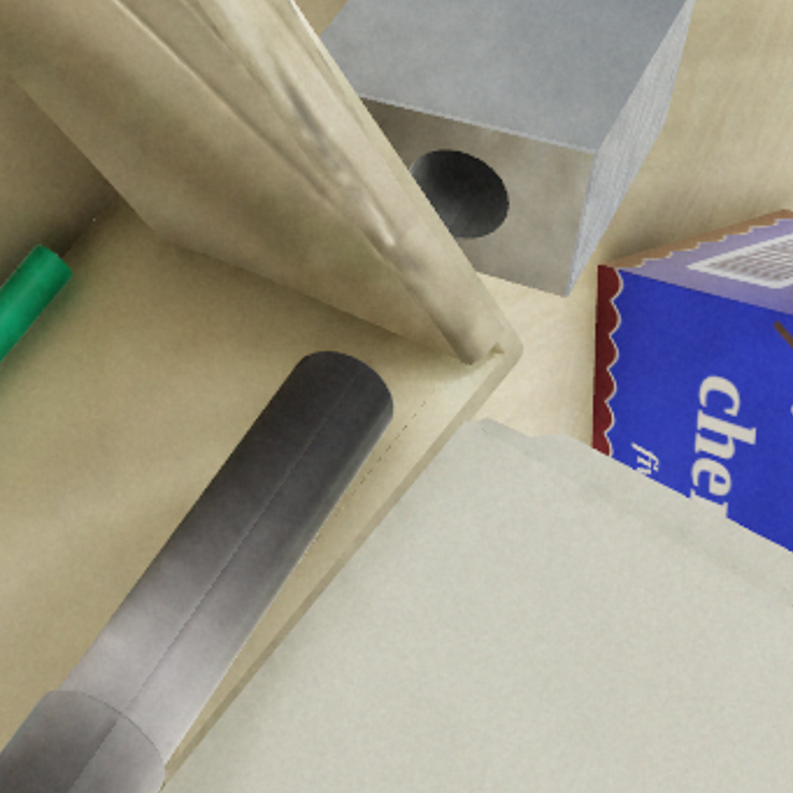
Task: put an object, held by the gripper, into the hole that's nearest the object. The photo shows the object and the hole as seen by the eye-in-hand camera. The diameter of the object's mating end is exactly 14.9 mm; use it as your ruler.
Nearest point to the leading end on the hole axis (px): (324, 399)
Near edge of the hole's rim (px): (479, 158)
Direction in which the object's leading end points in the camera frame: [0.54, -0.67, 0.51]
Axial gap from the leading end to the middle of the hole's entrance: 47 mm
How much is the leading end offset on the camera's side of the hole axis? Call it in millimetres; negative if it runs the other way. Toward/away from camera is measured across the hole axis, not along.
3
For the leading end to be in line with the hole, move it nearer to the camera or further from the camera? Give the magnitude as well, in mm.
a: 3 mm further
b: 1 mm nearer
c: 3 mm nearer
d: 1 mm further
a
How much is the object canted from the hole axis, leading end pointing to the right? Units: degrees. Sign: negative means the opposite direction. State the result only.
2
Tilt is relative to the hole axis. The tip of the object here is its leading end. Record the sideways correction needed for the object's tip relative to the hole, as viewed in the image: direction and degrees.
Left, 2°
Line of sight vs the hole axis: 43°
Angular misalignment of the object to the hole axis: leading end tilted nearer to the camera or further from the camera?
Further
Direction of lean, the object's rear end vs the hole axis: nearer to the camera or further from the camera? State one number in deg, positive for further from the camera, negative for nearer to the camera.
-3
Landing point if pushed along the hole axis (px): (476, 186)
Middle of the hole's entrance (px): (456, 195)
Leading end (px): (344, 392)
